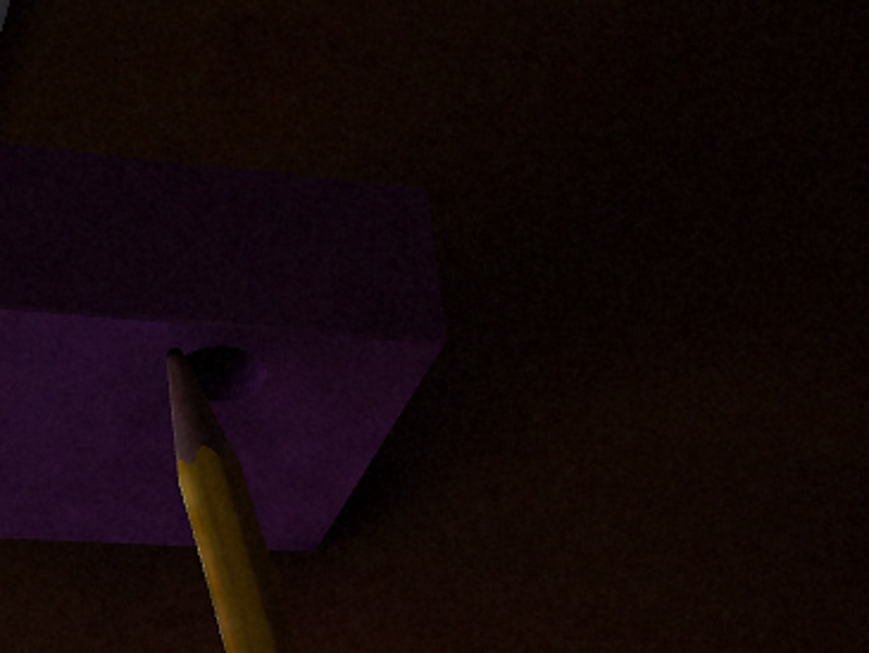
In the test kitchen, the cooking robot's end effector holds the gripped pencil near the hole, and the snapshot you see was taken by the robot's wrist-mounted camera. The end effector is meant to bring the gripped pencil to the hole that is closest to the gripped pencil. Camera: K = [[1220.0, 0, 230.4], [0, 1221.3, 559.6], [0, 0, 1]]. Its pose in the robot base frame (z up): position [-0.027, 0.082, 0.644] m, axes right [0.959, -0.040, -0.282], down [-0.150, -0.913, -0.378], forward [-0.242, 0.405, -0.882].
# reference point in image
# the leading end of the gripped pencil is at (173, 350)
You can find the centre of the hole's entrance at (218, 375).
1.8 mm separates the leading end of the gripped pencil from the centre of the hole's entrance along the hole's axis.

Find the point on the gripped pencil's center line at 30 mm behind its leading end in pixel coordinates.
(236, 575)
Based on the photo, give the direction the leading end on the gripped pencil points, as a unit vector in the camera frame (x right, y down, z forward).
[-0.24, -0.87, 0.43]
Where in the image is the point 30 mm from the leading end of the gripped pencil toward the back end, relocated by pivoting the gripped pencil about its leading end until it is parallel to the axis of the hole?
(179, 588)
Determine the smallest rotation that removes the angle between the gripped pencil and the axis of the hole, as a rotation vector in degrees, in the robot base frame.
[-1, 0, -12]
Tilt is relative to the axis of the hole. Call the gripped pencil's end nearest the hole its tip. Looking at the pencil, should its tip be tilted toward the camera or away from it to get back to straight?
toward
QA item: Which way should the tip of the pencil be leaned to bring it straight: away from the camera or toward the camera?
The tip should be leaned 3° toward the camera.
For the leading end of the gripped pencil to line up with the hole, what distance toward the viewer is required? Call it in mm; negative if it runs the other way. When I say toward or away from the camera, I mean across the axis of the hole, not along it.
-8.5
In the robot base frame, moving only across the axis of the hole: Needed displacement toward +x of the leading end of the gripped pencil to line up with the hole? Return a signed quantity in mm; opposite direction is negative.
2.6
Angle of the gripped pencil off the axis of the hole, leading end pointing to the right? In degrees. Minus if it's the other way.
-12
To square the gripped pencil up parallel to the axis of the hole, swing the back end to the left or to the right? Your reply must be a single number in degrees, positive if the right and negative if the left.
-12
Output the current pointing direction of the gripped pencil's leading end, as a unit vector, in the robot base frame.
[-0.21, 0.98, 0.01]
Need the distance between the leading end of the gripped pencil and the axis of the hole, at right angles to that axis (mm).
10.0 mm
